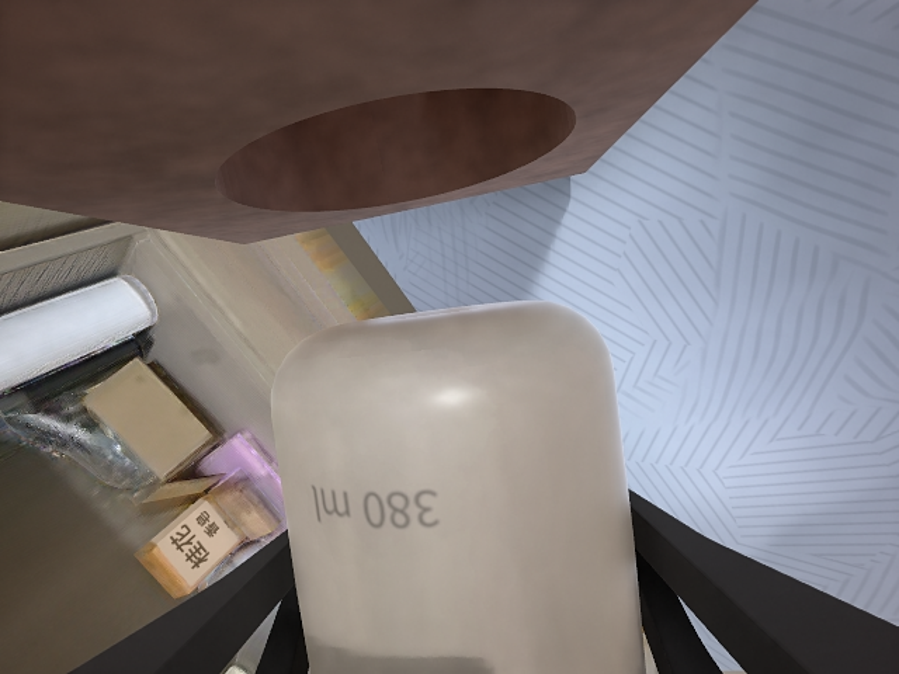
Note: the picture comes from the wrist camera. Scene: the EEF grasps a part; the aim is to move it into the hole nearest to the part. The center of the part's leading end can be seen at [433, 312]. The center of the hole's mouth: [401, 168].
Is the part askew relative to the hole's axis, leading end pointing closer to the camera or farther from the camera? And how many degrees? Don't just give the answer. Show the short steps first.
If it were straight, the part would be seen about 92° from end-on
It's seen about 92° from end-on
Its back end leans 92 - 92 = 0°
So: 0 degrees
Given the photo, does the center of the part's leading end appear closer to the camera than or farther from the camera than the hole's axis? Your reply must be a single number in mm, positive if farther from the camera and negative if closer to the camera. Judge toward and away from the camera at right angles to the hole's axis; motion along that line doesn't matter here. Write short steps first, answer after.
Leading end at [433, 312], hole at [401, 168]
Gap along the axis ≈ 35.0 mm
Pushed straight in, it lands at [403, 158]
Its miss has a component of 9.4 px closer to the camera
Scale that way ≈ 1.21 px/mm
Offset = 9.4 / 1.21 = 7.8 mm
So: -7.8
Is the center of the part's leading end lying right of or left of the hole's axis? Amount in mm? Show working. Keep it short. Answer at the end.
Leading end at [433, 312], hole at [401, 168]
Gap along the axis ≈ 35.0 mm
Pushed straight in, it lands at [403, 158]
Its miss has a component of 3.6 px right
Scale that way ≈ 4.34 px/mm
Offset = 3.6 / 4.34 = 0.8 mm
So: 0.8 mm right
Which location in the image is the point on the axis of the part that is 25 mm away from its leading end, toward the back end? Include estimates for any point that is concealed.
[447, 418]
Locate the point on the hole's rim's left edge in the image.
[231, 200]
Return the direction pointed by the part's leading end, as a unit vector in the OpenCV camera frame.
[-0.13, -0.99, -0.09]
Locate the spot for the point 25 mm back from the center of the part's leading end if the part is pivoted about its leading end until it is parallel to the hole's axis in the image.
[454, 417]
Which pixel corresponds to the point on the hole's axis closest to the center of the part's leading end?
[430, 312]
